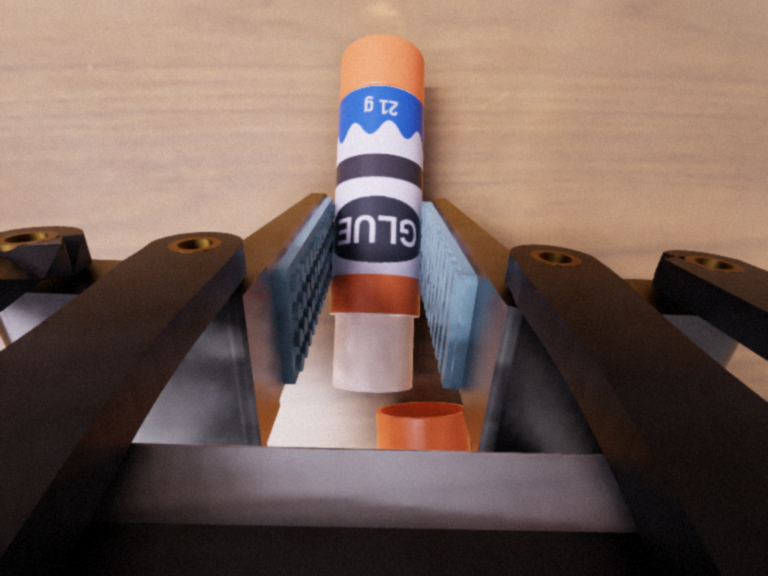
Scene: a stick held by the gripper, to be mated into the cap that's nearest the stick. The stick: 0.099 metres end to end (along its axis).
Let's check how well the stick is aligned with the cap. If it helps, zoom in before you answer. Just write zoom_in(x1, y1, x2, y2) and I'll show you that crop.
zoom_in(170, 110, 530, 470)
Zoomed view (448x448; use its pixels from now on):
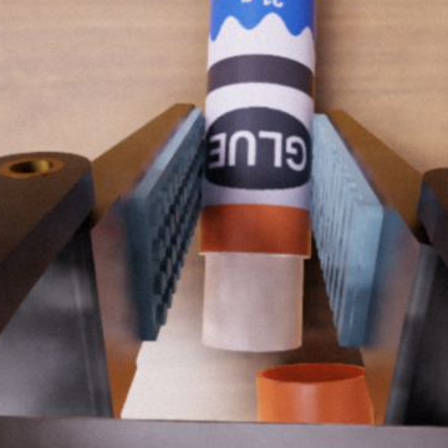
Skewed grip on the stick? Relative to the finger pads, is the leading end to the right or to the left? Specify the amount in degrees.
0°
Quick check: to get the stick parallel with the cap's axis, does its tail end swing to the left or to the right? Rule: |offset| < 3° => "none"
left
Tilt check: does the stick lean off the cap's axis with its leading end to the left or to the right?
left
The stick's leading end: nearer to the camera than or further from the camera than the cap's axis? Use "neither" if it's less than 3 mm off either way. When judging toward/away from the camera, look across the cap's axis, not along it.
neither
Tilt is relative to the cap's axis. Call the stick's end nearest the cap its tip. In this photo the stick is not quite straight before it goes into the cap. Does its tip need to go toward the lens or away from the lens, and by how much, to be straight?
Toward the lens, 2°
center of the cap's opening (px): (313, 372)
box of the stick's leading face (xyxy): [202, 335, 301, 351]
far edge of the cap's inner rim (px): (309, 364)
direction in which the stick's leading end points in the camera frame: [-0.03, 0.99, -0.10]
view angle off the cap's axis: 80°
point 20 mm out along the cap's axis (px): (308, 284)
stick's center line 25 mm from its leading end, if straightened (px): (248, 235)
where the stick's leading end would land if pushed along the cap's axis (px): (252, 375)
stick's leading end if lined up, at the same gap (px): (311, 340)
